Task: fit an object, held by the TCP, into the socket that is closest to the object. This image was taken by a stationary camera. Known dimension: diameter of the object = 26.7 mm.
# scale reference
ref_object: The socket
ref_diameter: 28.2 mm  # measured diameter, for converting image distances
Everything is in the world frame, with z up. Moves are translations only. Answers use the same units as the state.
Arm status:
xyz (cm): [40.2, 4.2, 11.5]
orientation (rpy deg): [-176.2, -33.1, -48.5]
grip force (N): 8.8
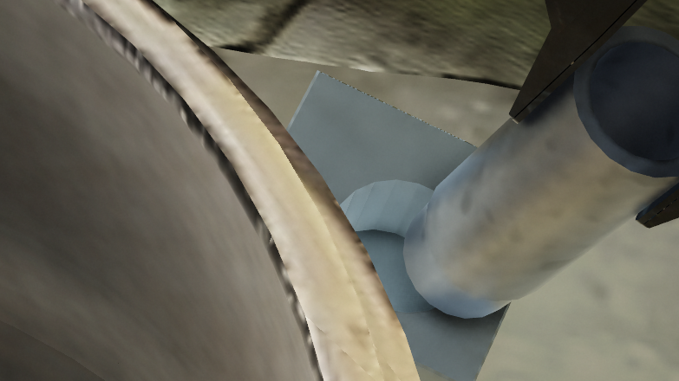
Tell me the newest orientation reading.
[-176.2, -33.1, -48.5]
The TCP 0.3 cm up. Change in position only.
[0.0, 0.0, 0.3]
